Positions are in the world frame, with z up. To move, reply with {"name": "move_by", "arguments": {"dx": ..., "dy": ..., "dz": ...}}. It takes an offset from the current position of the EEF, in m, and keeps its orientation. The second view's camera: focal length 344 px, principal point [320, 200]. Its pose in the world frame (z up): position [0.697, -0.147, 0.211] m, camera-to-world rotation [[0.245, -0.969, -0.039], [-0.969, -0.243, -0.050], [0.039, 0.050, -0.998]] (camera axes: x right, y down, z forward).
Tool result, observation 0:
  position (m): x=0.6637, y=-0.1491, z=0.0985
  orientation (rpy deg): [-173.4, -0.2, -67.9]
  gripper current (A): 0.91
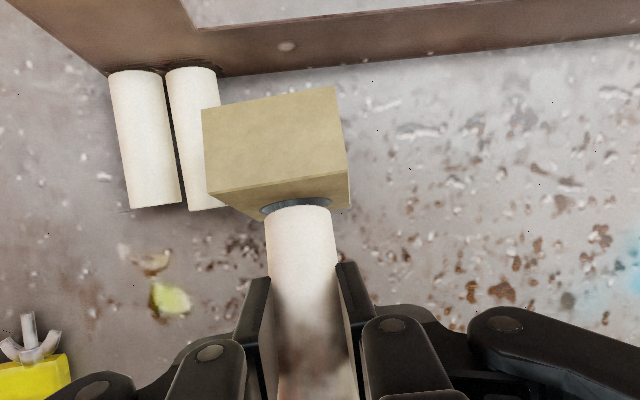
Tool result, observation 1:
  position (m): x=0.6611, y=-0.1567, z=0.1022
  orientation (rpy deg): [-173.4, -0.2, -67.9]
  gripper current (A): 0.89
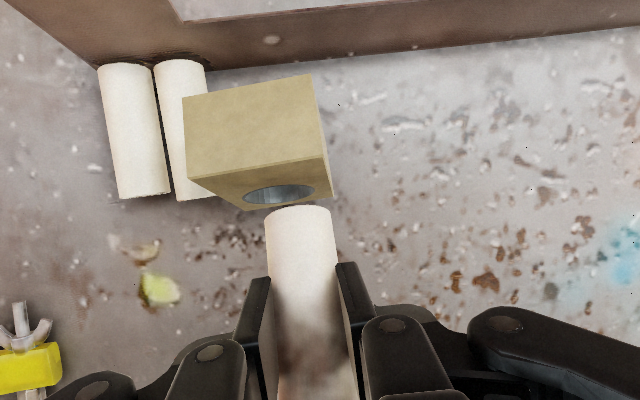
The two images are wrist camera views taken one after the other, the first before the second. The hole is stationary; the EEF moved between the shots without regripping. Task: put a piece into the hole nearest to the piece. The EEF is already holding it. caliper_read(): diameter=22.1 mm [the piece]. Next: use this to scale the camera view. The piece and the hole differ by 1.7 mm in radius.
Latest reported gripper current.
0.89 A
